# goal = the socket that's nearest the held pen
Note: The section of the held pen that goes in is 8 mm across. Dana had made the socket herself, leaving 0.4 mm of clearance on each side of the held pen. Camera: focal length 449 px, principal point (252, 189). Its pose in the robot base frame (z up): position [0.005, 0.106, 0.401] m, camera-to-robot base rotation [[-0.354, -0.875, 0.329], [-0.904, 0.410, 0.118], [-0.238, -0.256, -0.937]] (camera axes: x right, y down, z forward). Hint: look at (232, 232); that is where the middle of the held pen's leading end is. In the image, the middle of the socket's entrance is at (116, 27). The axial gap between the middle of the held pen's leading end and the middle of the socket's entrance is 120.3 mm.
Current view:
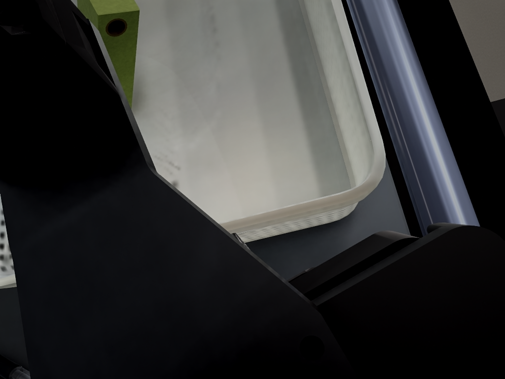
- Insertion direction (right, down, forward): [-0.49, -0.80, 0.34]
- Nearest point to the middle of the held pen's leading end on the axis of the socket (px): (231, 231)
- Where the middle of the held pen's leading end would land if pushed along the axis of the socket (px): (118, 30)
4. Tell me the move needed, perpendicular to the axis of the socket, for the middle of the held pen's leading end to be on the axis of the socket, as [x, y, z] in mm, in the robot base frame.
[0.0, -0.1, 2.1]
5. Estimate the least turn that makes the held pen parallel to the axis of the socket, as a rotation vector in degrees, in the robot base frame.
[0, 0, 1]
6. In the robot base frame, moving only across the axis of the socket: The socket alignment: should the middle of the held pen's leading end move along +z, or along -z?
+z
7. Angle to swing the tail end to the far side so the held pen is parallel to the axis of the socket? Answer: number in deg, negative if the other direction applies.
0
